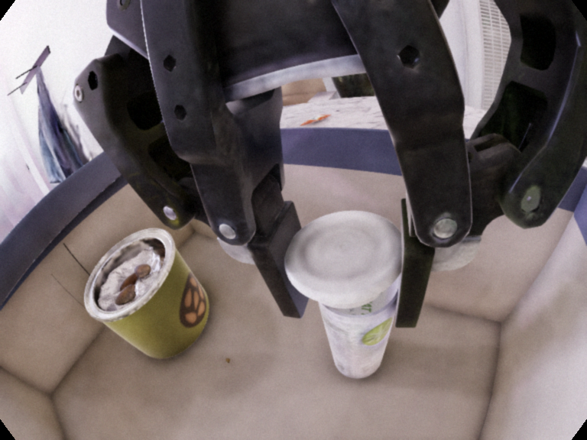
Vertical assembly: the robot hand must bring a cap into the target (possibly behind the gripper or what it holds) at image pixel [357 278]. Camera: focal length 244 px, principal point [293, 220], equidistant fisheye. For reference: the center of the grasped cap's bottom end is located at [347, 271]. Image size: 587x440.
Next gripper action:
Tilt the cap's upper end 3.0° to the right and 2.8° toward the viewer, pivoting on its lower end. Move the cap 3.1 mm to the right and 1.6 mm away from the viewer. Then slide it straight in.
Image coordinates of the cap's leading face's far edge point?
[346, 241]
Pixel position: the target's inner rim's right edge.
[399, 274]
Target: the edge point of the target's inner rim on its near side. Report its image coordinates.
[360, 315]
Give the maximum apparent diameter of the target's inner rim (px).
82 px
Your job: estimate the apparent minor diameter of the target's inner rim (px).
66 px
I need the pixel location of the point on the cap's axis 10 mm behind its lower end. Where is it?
[343, 248]
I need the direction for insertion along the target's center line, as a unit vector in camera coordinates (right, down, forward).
[0.21, 0.76, 0.61]
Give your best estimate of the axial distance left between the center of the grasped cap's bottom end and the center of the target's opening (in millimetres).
6.4 mm
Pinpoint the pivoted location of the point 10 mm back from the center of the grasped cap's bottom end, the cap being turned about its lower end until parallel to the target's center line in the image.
[345, 249]
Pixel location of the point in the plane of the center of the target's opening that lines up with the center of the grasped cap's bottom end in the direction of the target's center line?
[348, 282]
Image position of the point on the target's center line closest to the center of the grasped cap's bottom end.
[357, 266]
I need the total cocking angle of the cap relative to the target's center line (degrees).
4.1°
